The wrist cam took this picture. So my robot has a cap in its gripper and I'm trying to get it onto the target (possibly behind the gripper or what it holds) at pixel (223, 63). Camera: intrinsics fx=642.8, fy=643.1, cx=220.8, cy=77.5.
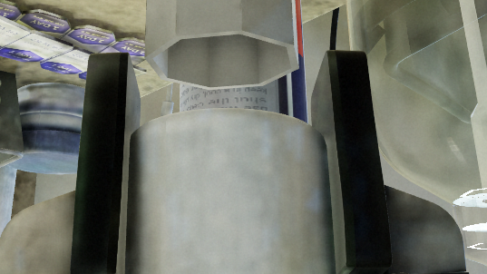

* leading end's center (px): x=226, y=139
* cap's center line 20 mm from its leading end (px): x=227, y=253
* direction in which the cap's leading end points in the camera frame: [0.00, -0.91, 0.42]
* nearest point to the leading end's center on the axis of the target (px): x=224, y=142
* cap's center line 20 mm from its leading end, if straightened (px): x=228, y=254

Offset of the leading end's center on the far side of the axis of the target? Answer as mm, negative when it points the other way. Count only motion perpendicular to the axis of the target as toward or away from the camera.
-2.2

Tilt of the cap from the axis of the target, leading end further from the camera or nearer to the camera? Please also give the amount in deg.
further, 4°

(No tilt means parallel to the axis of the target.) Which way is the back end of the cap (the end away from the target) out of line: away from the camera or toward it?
Toward it
